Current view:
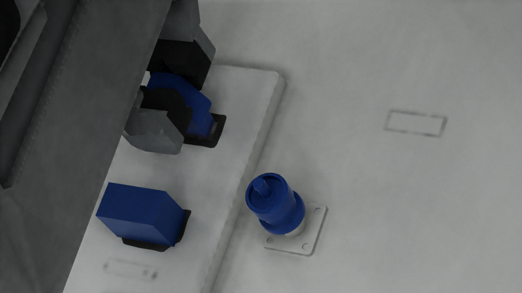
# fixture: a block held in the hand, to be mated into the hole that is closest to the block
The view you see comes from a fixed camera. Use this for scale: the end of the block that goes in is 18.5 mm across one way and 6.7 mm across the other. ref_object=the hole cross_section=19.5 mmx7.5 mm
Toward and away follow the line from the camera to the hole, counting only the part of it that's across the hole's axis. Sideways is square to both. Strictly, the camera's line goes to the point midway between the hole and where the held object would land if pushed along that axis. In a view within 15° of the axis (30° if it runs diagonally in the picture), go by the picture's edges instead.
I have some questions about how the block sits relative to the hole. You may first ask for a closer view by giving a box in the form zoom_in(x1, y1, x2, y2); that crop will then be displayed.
zoom_in(140, 70, 260, 190)
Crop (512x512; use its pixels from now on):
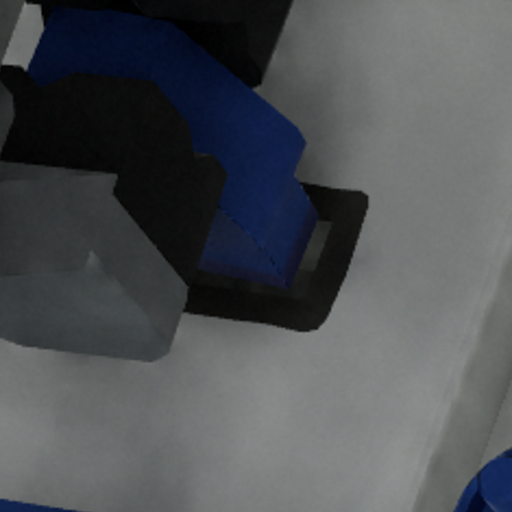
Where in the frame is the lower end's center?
[198, 228]
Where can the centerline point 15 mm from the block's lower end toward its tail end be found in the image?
[138, 135]
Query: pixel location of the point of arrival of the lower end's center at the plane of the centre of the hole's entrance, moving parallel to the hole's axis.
[213, 247]
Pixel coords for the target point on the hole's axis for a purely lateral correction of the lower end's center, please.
[195, 223]
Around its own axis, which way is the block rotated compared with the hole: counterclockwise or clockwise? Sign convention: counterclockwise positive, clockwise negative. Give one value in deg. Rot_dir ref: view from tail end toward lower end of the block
-1
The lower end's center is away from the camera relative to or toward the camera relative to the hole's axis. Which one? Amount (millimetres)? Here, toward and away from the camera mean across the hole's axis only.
1 mm toward
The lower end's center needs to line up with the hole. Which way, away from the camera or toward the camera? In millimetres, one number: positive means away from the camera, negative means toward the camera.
1
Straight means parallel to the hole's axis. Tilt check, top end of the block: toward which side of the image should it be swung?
Left
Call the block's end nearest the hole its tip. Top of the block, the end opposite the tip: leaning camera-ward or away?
Camera-ward
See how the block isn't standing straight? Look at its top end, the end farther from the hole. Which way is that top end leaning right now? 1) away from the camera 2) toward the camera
2
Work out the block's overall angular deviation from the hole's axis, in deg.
6
